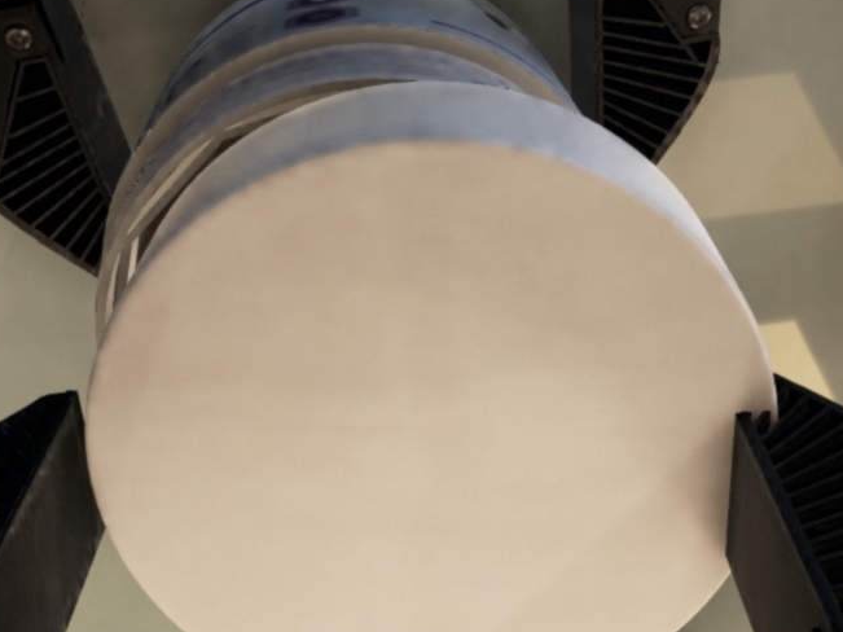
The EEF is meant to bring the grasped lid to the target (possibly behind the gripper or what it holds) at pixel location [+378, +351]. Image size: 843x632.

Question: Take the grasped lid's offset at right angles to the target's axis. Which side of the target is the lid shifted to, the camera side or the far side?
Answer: The far side, 2.2 mm.
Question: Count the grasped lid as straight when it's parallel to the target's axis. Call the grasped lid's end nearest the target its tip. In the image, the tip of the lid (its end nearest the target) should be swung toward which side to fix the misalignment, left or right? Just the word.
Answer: left
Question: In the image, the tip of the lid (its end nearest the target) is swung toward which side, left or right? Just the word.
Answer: right
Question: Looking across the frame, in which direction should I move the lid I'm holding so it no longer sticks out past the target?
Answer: To the left.
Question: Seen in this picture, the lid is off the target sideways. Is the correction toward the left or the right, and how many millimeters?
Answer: Toward the left, 8.4 mm
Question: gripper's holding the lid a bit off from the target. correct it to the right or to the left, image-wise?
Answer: to the left
